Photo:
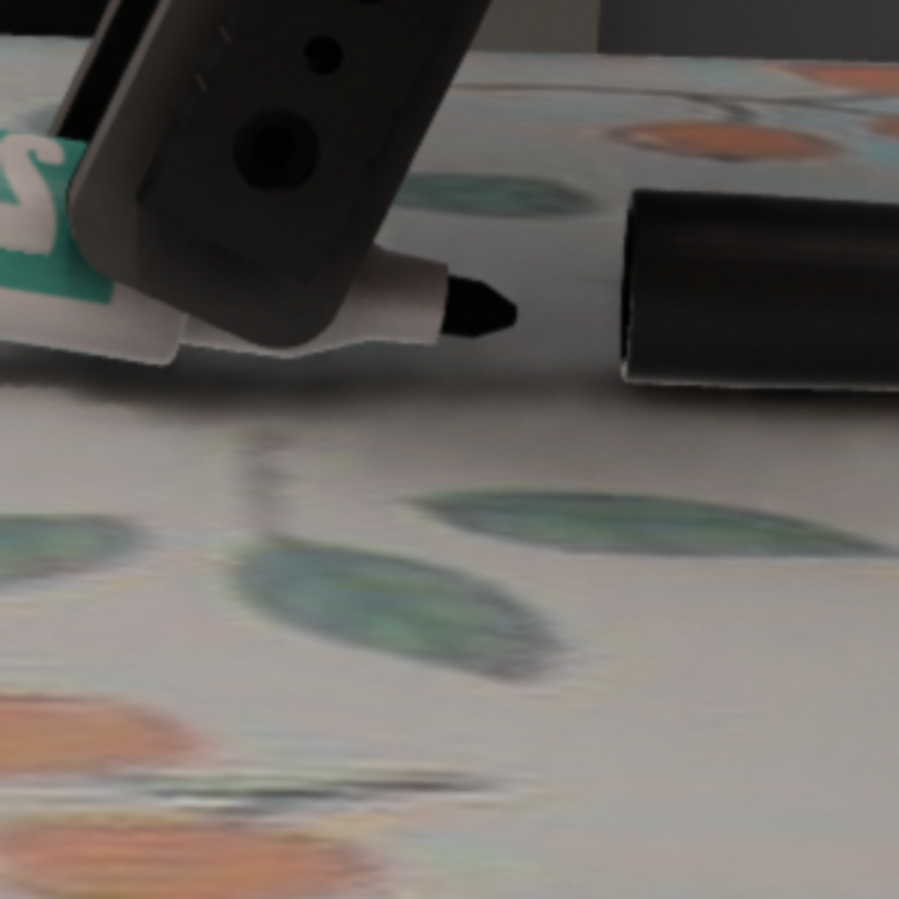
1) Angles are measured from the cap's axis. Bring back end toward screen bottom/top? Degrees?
Toward screen bottom, 7°
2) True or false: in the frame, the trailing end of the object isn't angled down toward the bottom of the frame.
True
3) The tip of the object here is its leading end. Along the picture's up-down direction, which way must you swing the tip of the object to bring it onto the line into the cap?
Upward
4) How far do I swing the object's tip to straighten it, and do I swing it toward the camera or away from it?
5°, toward the camera
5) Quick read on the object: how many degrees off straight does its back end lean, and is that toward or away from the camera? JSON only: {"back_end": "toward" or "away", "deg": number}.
{"back_end": "toward", "deg": 5}
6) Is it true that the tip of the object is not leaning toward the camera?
Yes
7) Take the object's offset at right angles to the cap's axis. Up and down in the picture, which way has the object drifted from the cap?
Down
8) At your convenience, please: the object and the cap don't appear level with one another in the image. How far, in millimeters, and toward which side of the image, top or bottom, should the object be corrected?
Toward the top, 2.8 mm
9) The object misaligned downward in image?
Yes
